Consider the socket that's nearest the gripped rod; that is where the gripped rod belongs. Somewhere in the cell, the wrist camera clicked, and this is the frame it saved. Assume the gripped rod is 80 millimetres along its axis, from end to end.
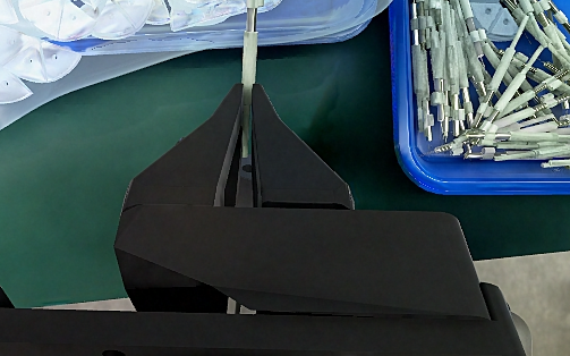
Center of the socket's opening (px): [248, 168]
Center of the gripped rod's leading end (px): [244, 156]
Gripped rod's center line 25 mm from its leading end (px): [247, 93]
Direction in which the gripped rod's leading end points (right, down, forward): [-0.05, 0.94, 0.35]
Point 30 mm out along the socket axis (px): [257, 98]
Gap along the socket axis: 7 mm
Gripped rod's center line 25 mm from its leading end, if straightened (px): [251, 96]
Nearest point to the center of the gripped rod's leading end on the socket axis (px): [250, 154]
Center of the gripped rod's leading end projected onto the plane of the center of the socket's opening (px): [242, 171]

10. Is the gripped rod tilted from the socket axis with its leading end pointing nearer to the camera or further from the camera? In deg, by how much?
5 degrees nearer

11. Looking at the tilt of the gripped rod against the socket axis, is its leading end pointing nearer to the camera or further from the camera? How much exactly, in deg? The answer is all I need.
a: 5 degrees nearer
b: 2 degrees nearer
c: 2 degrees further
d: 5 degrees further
a

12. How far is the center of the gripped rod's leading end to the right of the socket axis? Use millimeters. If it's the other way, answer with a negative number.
-2

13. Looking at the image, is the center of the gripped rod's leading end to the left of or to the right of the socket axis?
Left

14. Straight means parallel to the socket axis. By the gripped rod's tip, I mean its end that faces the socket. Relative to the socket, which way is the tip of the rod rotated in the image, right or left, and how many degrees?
Right, 4 degrees

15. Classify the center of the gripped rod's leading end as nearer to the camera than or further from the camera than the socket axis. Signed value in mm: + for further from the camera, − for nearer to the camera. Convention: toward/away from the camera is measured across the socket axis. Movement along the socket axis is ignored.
-2
